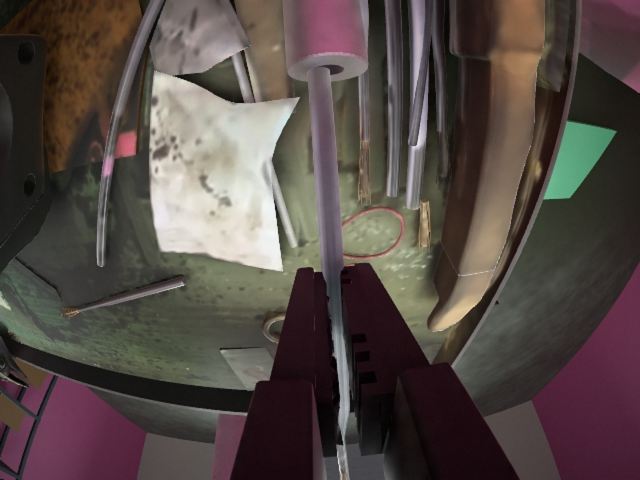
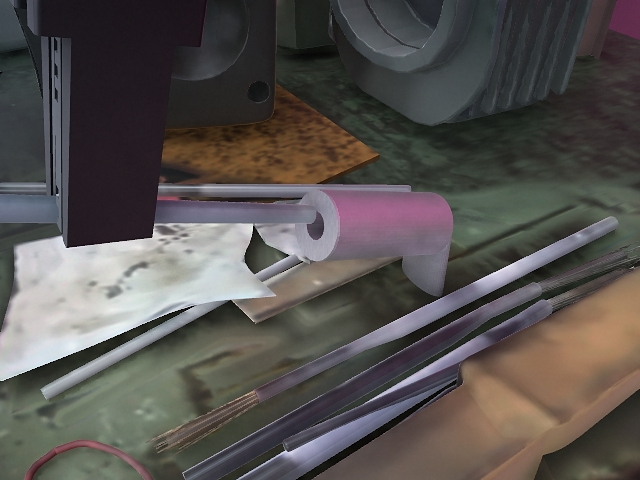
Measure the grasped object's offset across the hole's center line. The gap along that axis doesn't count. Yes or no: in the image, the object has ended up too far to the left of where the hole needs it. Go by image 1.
Yes

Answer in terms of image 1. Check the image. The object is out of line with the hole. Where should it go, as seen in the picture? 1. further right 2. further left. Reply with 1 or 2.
1

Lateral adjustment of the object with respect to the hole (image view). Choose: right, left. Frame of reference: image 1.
Right

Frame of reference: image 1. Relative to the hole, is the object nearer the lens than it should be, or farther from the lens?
Nearer

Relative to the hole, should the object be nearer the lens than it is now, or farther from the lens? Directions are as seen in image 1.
Farther

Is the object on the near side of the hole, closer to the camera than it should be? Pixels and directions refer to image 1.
Yes
